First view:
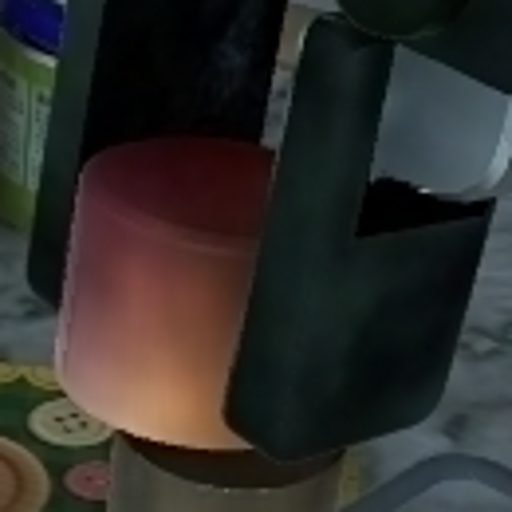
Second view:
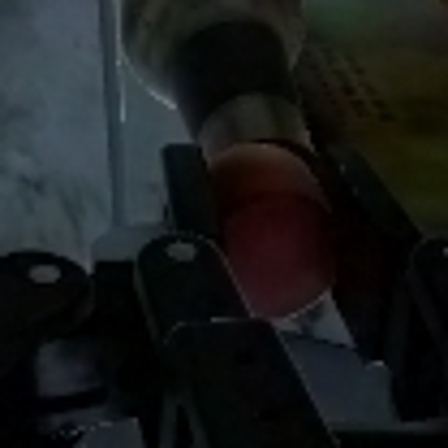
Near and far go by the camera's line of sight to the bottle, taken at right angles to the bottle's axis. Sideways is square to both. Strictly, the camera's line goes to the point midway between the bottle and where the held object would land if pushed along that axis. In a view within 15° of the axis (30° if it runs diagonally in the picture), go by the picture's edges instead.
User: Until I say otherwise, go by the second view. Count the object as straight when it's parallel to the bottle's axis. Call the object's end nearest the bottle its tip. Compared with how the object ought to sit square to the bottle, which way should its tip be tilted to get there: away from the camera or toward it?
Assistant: Toward it
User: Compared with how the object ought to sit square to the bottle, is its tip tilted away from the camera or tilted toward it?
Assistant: Away from the camera
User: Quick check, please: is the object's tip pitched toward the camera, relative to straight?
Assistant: No
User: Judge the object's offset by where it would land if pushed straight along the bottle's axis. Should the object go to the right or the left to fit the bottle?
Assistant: It should go to the right.
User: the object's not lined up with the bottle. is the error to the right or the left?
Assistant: to the left
